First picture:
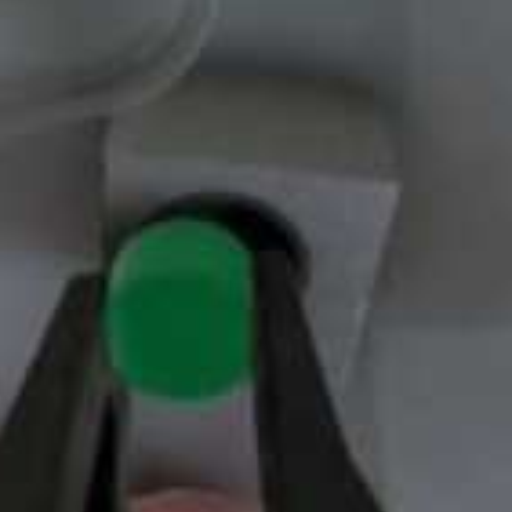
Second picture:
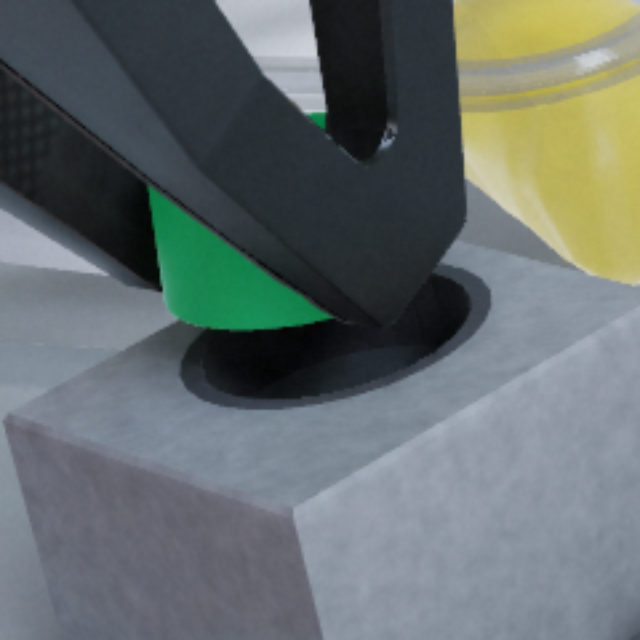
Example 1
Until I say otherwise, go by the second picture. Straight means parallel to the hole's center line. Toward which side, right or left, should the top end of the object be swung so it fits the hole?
left
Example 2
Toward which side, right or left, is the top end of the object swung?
right
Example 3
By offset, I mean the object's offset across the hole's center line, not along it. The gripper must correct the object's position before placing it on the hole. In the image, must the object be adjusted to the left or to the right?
To the right
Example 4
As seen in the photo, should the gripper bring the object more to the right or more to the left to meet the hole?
It should bring it more to the right.
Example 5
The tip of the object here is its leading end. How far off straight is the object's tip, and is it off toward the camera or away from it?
4°, toward the camera
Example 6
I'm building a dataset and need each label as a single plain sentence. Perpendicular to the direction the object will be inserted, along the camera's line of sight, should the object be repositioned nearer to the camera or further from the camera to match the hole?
It should be repositioned nearer to the camera.
